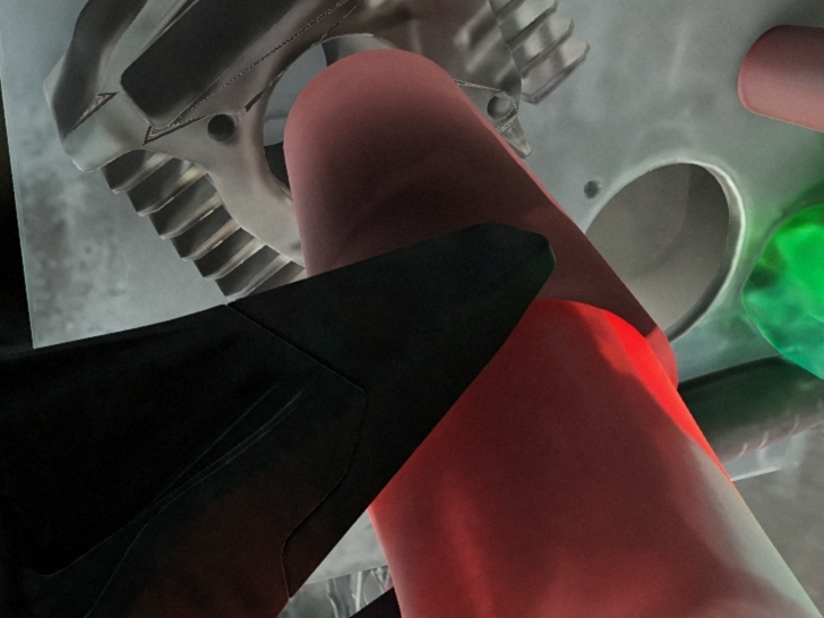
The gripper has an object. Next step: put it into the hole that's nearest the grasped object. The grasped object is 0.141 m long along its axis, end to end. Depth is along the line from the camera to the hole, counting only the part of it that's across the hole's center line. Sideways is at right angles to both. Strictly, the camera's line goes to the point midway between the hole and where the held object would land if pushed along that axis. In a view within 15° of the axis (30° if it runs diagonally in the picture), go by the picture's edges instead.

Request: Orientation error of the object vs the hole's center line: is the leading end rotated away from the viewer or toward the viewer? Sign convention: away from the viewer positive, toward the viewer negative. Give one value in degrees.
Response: +8
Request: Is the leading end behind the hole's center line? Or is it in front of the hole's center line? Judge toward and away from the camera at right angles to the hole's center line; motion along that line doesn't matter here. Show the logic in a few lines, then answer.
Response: Leading end at (376, 139), hole at (350, 128)
Gap along the axis ≈ 12.4 mm
Pushed straight in, it lands at (354, 127)
Its miss has a component of 3.9 px away from the viewer
Scale that way ≈ 3.34 px/mm
Offset = 3.9 / 3.34 = 1.2 mm
So: behind
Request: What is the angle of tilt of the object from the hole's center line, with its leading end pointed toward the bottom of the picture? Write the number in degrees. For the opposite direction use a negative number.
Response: -15
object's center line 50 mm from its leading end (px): (426, 246)
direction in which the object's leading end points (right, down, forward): [-0.04, -0.50, 0.86]
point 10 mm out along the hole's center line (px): (366, 137)
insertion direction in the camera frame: [-0.30, -0.35, 0.89]
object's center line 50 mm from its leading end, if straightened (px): (494, 205)
